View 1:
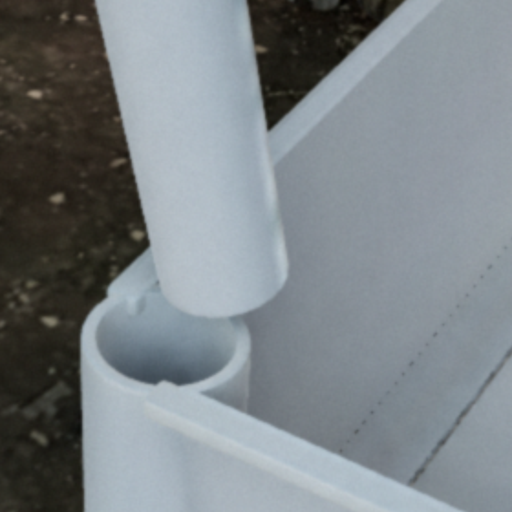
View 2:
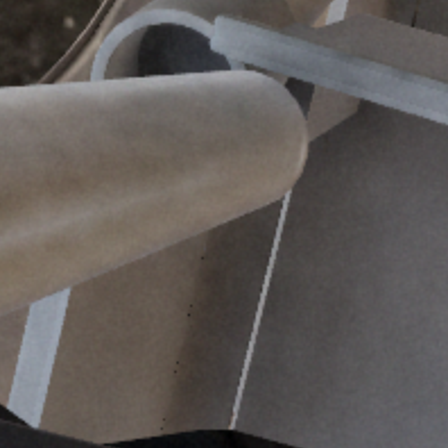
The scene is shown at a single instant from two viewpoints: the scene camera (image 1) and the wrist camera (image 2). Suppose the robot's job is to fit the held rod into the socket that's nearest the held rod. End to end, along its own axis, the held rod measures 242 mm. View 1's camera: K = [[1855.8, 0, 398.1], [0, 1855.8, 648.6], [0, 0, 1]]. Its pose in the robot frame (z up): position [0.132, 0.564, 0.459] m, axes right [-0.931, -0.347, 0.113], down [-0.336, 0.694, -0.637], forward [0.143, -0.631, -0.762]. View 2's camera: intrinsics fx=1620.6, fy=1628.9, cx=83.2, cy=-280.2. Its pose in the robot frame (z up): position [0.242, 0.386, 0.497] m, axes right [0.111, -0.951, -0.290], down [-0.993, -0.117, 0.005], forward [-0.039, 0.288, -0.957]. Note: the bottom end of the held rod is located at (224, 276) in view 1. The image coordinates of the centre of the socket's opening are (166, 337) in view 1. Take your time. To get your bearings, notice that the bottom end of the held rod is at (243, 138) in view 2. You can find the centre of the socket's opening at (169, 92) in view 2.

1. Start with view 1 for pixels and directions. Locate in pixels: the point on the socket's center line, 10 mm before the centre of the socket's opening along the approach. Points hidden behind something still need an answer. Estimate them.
(168, 264)
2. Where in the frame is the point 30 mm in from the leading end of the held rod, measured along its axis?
(177, 33)
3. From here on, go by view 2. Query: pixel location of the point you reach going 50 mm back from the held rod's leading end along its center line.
(87, 175)
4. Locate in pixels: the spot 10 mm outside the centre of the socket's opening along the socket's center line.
(146, 114)
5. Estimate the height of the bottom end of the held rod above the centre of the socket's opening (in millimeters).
2.8 mm
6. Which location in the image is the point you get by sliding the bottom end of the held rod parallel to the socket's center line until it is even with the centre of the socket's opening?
(248, 132)
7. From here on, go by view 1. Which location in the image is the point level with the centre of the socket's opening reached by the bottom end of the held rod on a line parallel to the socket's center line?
(223, 296)
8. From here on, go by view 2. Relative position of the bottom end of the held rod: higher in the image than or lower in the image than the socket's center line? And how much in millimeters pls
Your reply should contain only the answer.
Lower, 3.7 mm
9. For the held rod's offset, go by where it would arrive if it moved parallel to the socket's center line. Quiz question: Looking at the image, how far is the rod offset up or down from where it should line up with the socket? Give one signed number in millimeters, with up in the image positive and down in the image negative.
-3.7 mm
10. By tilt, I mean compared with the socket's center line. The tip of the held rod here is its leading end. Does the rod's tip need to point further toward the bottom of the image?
No
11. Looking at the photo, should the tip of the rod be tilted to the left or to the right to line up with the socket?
To the left.
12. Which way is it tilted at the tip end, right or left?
right
